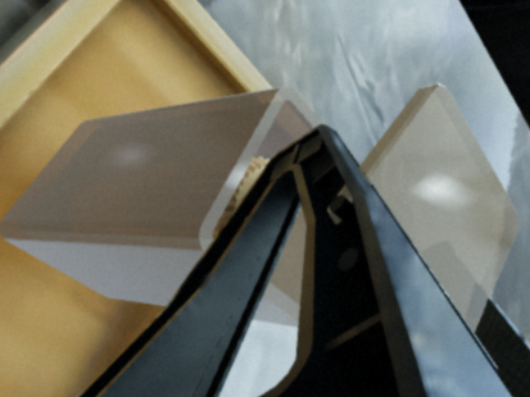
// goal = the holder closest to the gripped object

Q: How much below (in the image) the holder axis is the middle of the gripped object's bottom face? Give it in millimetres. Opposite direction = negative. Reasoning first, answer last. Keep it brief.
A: Leading end at (431, 221), holder at (301, 207)
Gap along the axis ≈ 28.9 mm
Pushed straight on, it lands at (312, 220)
Its miss has a component of 12.6 px down in the image
Scale that way ≈ 4.76 px/mm
Offset = 12.6 / 4.76 = 2.6 mm
=> +2.6
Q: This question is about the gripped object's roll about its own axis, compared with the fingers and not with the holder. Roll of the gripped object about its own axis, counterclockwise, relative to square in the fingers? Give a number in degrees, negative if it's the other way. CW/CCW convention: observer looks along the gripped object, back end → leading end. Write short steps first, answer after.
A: Across its leading end, its midline runs from (381, 309) to (470, 153)
Square in the fingers, that would run from (394, 322) to (460, 140)
So it's rolled about 12° clockwise
=> -12
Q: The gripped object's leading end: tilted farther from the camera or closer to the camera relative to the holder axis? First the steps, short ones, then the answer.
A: Leading end at (431, 221)
10 mm back along its center line: (476, 222)
If it were straight, that would be at (481, 222)
The difference has a component of 4.0 px closer to the camera
At about 2.29 px/mm, that's 4.0 / 2.29 = 1.7 mm
Its back end leans asin(1.7 / 10) = 10° that way, so its leading end points farther from the camera
=> farther
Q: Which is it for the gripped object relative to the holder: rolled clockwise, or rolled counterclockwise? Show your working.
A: Across its leading end, its midline runs from (381, 309) to (470, 153)
Matched to the holder, that would run from (395, 323) to (460, 139)
So it's rolled about 13° clockwise
=> clockwise
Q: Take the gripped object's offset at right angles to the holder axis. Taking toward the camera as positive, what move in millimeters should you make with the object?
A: 3.6 mm
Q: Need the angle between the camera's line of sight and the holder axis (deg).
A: 48°
